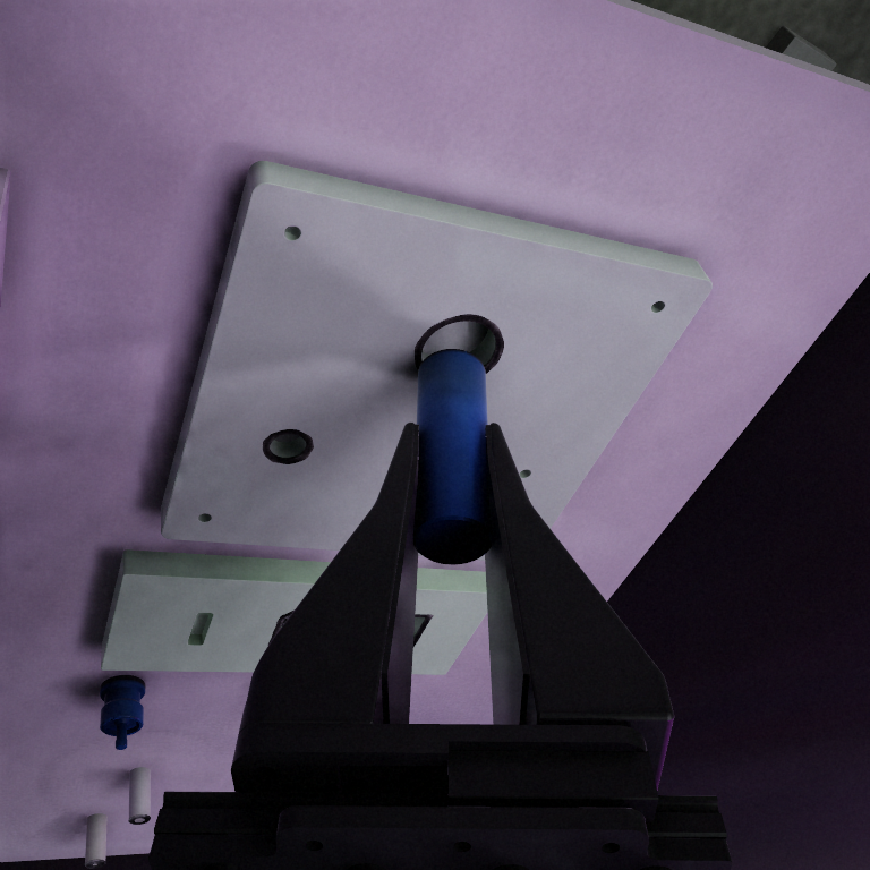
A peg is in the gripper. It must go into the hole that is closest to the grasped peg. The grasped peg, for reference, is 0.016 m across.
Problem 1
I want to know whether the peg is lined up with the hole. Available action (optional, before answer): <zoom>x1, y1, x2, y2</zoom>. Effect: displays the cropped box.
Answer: <zoom>280, 230, 660, 610</zoom>
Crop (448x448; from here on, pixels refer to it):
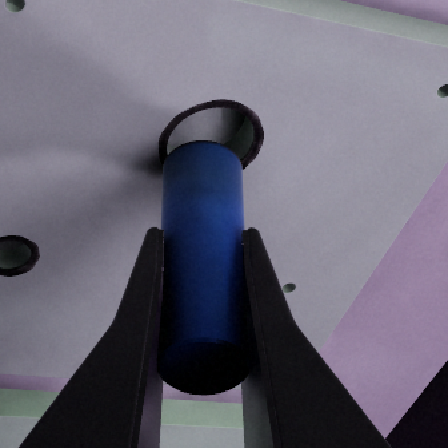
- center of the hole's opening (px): [211, 143]
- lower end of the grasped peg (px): [202, 168]
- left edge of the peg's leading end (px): [164, 175]
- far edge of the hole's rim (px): [220, 173]
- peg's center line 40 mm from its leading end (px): [203, 323]
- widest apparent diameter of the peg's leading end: 79 px
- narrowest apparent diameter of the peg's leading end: 58 px
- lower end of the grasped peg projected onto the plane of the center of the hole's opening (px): [198, 155]

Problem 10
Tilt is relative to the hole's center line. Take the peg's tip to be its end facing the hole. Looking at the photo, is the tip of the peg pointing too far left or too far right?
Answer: It's pointing too far right.

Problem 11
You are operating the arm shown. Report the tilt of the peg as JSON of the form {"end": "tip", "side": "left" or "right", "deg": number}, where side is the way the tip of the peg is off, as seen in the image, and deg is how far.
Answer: {"end": "tip", "side": "right", "deg": 12}

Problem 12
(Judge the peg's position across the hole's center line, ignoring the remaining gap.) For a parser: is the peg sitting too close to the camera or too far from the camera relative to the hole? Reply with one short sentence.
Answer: It is too far from the camera.

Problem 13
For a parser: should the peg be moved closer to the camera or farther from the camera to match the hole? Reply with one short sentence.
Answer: It should be moved closer to the camera.
